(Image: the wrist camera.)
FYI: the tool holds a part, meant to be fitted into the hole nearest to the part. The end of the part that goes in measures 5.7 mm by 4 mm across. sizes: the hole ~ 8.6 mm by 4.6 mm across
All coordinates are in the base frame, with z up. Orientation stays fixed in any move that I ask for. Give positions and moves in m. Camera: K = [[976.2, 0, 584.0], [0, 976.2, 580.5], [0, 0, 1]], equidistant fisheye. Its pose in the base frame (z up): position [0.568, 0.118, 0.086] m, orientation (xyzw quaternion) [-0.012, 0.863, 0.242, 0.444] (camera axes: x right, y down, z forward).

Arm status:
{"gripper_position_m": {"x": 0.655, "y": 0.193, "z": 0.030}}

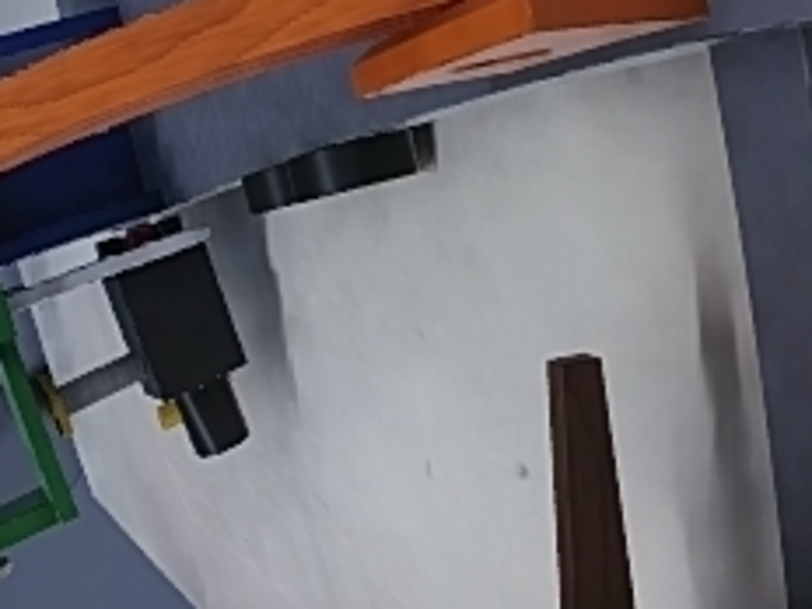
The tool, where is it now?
{"x": 0.655, "y": 0.193, "z": 0.030}
